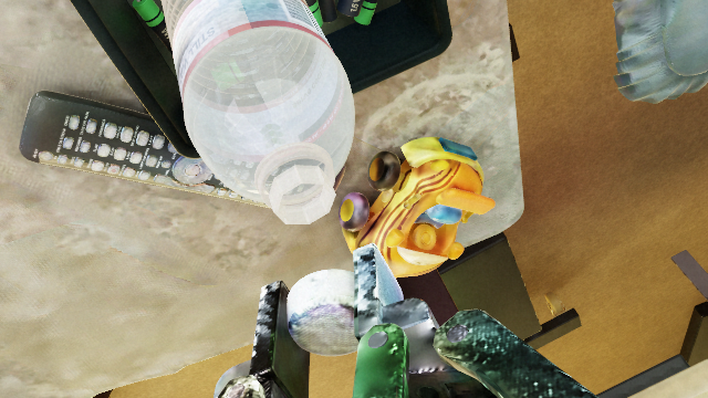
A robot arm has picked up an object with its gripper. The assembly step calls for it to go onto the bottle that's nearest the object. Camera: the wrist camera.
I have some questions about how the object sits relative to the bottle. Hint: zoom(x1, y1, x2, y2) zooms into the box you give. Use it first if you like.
zoom(200, 140, 430, 370)
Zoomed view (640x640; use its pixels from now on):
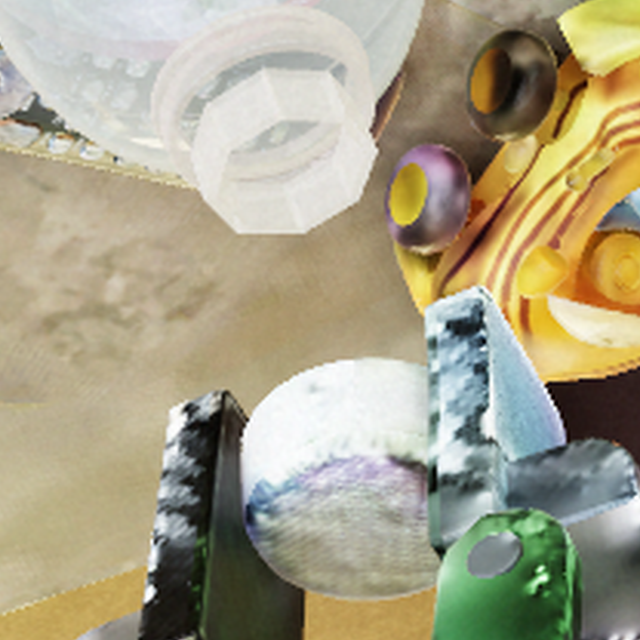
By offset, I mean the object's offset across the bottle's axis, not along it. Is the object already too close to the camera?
No
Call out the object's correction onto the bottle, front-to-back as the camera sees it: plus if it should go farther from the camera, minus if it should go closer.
-2.2 mm
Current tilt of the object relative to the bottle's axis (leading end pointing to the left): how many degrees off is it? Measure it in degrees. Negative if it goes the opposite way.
-12
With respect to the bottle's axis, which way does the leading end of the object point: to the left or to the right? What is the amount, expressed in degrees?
right, 12°
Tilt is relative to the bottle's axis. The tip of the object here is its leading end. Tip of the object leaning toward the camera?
No
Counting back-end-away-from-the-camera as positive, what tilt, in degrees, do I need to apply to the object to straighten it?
10 degrees
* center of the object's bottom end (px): [367, 448]
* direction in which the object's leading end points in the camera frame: [-0.06, -0.61, 0.79]
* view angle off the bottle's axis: 47°
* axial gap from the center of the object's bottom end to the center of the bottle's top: 39.3 mm
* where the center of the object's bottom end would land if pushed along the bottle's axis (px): [276, 193]
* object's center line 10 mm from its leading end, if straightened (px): [395, 524]
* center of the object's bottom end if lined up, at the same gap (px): [385, 428]
